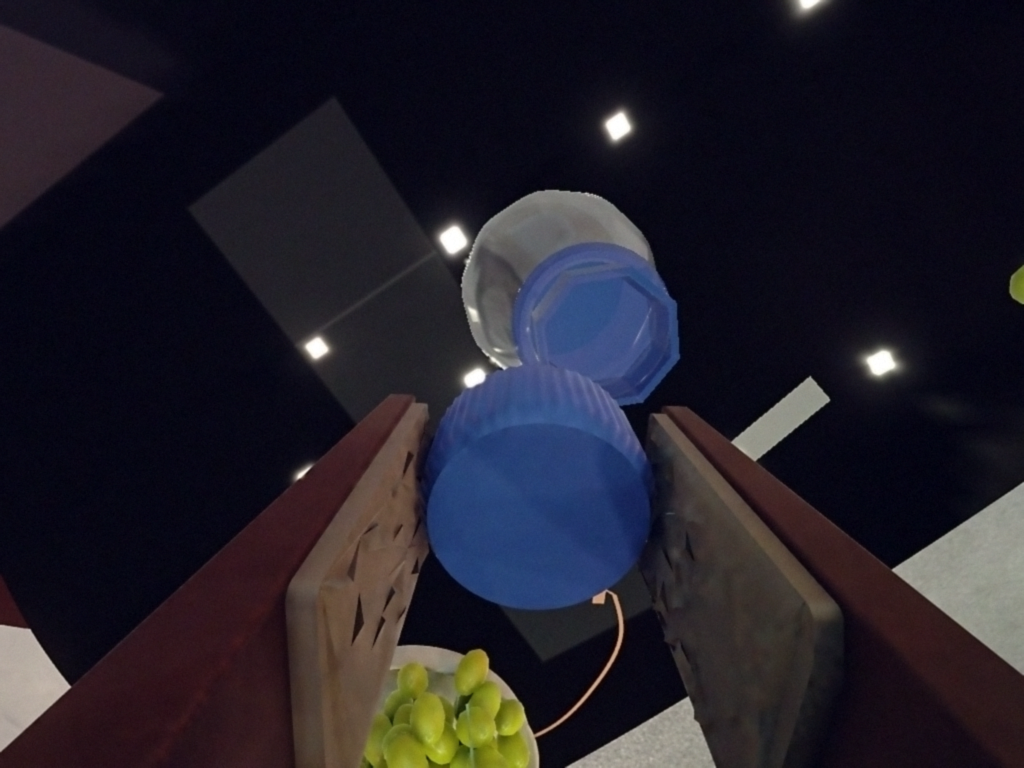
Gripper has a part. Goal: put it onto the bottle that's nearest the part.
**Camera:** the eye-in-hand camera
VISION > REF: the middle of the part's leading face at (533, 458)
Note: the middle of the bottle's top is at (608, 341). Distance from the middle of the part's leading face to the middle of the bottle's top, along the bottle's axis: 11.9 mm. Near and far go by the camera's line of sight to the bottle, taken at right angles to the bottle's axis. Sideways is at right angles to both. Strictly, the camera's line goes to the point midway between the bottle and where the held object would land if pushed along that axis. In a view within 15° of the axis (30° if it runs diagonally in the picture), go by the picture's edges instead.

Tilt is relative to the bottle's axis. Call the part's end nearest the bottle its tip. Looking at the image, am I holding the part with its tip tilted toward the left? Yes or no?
No
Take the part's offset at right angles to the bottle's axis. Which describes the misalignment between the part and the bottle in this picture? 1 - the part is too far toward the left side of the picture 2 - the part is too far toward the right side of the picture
1
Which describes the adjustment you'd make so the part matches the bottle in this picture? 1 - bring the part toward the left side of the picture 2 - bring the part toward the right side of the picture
2
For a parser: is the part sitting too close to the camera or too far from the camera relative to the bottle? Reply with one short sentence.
It is too far from the camera.
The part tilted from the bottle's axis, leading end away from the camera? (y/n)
no
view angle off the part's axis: 30°
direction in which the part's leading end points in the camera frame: [0.01, -0.35, 0.94]
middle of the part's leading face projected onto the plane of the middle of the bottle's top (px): (529, 429)
